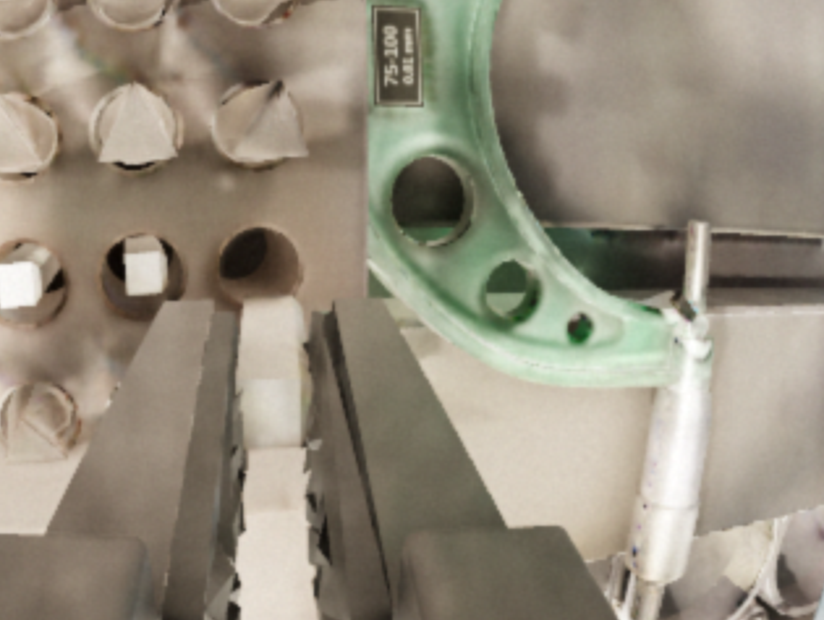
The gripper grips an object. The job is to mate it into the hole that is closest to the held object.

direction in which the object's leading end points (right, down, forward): [0.00, -0.41, 0.91]
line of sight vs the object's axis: 18.0°
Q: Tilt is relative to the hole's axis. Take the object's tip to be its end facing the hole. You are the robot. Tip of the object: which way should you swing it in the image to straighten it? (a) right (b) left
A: b
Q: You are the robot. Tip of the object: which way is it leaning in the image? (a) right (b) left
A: a
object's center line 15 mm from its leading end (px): (273, 374)
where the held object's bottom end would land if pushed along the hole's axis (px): (235, 281)
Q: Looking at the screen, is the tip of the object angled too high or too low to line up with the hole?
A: Too high
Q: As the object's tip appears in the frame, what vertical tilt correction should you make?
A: Tip tilted down
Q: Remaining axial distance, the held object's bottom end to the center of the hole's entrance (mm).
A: Unclear when looking along the axis: roughly 24 to 36 mm. A look from the side would settle it.
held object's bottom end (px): (273, 321)
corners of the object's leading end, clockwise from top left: (244, 295), (301, 294), (301, 347), (245, 348)
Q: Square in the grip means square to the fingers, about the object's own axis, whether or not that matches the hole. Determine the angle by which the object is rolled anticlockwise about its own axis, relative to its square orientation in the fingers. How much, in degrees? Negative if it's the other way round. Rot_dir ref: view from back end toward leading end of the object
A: -0.1
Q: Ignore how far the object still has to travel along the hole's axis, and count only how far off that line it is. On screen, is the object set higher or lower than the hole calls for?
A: lower
